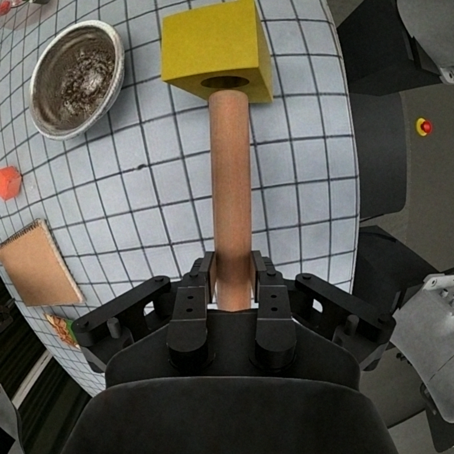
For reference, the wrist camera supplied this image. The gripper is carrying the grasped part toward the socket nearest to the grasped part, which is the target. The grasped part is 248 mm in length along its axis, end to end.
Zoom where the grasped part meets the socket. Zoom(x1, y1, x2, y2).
zoom(130, 50, 320, 240)
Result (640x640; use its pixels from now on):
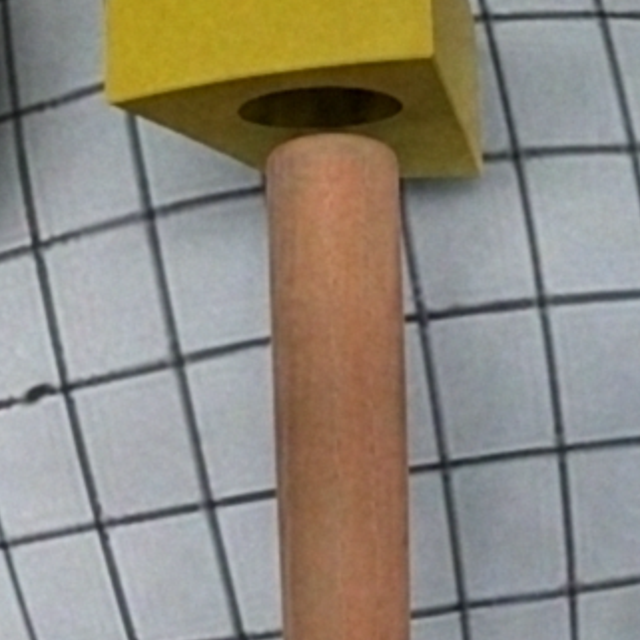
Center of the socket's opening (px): x=319, y=109
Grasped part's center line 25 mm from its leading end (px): x=334, y=260
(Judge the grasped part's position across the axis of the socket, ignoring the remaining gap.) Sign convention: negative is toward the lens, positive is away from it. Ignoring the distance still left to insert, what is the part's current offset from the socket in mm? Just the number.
8.3
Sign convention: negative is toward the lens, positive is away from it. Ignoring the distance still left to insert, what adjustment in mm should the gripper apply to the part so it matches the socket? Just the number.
-8.3
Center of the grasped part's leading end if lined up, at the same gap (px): x=320, y=141
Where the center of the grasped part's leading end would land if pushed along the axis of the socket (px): x=329, y=119
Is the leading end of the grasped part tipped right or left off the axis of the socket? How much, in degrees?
0.3° left
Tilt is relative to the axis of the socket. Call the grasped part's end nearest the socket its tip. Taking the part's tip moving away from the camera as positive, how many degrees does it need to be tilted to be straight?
-8.0°
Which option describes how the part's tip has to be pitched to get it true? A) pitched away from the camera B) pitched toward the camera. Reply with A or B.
B
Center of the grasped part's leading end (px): x=330, y=150
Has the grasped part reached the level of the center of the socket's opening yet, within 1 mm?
No
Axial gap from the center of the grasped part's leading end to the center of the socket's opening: 7.0 mm
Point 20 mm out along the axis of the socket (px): x=322, y=202
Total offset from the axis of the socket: 8.5 mm
